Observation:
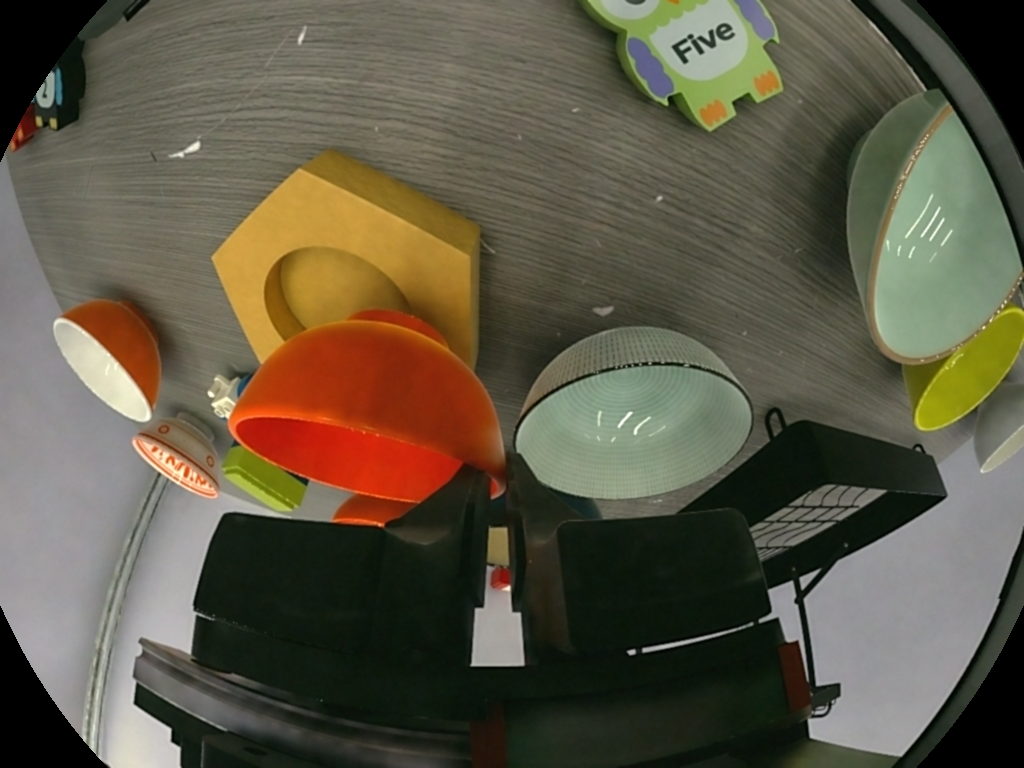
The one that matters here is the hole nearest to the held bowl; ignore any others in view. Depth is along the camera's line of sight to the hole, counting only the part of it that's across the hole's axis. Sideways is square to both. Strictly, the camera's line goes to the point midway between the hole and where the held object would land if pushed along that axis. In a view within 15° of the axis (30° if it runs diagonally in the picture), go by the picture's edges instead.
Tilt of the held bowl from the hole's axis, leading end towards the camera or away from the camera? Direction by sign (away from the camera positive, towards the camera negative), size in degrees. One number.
-10

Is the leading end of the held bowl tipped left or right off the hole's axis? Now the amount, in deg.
7° left

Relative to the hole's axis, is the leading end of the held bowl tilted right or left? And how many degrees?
7° left

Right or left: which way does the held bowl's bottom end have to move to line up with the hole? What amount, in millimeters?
29 mm left

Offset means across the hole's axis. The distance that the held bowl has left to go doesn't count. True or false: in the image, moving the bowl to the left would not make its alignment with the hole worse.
True
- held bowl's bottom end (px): (393, 343)
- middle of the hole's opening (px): (336, 321)
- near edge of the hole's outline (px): (363, 258)
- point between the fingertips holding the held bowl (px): (495, 445)
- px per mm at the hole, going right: 2.1
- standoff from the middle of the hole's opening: 5 mm
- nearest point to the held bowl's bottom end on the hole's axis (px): (331, 328)
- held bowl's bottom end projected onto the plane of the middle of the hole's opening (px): (397, 335)
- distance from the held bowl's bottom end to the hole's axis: 31 mm
